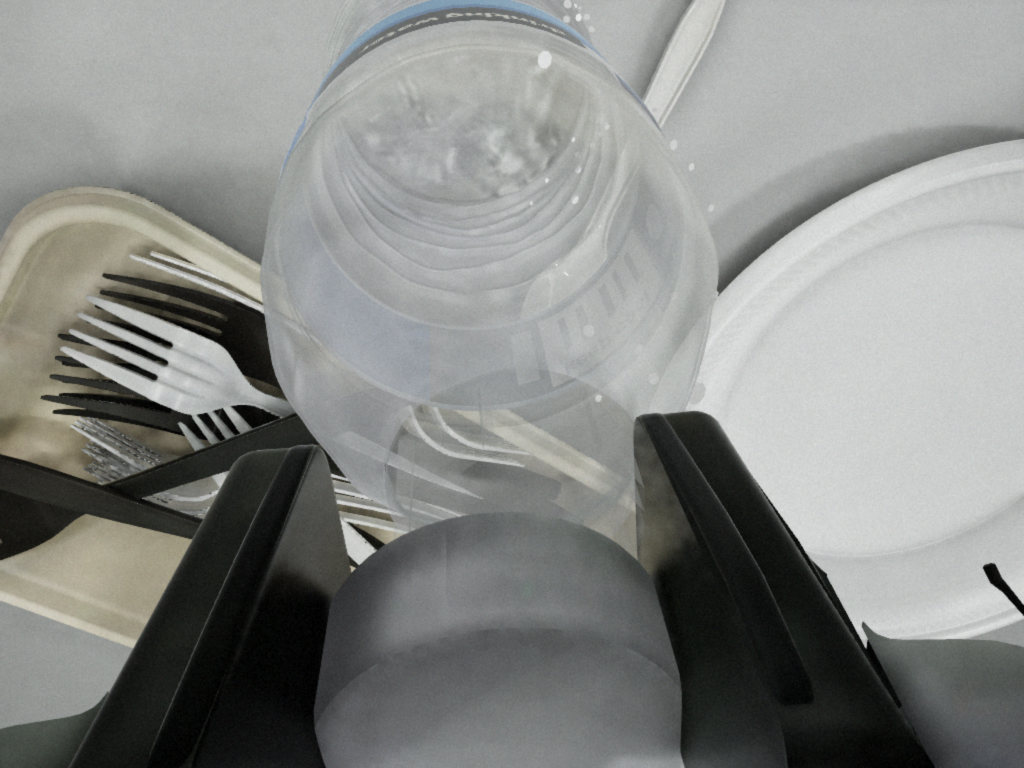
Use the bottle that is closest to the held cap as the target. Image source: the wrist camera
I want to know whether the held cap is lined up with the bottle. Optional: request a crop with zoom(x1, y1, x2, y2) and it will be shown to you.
zoom(240, 278, 730, 768)
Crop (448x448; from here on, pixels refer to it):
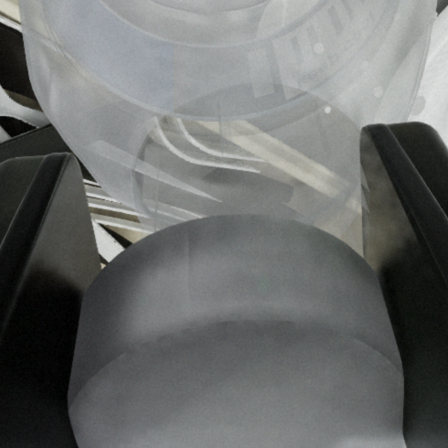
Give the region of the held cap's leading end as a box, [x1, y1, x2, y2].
[77, 207, 384, 416]
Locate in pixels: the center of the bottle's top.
[259, 245]
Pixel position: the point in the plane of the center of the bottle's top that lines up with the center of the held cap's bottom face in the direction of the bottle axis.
[231, 302]
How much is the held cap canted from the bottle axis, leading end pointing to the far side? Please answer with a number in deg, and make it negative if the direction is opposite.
0
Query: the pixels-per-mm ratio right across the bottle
10.6
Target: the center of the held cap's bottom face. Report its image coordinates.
[233, 323]
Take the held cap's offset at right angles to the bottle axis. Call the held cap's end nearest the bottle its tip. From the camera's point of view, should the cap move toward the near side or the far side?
Toward the near side.
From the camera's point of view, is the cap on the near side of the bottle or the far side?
The far side.
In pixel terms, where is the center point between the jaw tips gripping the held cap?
[226, 226]
